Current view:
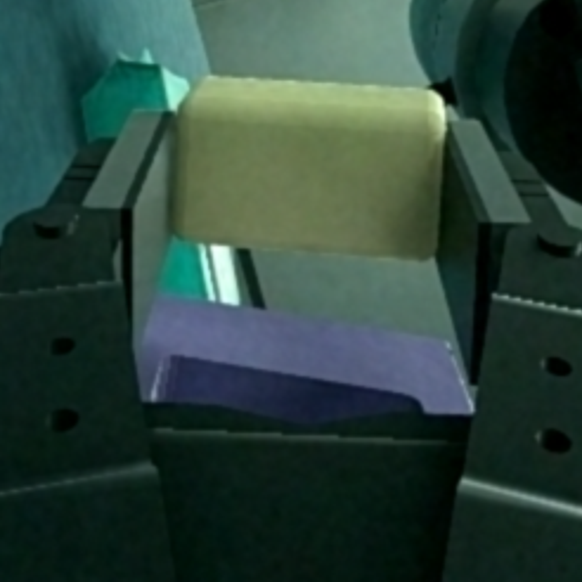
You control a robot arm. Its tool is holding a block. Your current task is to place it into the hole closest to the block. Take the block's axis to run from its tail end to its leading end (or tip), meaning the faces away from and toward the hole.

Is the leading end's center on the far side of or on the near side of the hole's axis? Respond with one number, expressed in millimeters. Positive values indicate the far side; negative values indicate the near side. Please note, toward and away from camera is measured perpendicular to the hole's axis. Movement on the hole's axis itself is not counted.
-0.3
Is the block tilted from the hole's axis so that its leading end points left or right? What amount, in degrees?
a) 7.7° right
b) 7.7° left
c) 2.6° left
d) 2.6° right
a
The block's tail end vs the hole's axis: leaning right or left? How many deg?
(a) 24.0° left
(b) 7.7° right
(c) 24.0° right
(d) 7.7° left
d
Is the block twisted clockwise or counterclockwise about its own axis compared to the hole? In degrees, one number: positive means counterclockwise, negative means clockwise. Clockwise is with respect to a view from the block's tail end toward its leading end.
-6.8
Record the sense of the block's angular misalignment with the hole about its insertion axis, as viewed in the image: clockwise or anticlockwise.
clockwise
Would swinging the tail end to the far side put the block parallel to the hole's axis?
Yes
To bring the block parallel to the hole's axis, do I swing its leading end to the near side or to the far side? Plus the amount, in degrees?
Near side, 9.0°
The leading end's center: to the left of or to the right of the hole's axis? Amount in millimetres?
Left, 2.2 mm
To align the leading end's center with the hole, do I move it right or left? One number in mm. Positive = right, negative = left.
2.2
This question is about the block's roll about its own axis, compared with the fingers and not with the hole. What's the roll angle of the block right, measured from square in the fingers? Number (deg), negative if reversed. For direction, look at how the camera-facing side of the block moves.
-6.2
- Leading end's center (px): (305, 235)
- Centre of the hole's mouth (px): (292, 400)
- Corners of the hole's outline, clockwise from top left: (163, 352), (420, 396), (436, 454), (148, 405)
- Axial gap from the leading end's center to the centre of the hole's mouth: 26.8 mm
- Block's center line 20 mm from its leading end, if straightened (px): (324, 115)
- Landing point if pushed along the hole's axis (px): (278, 398)
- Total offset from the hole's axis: 2.2 mm
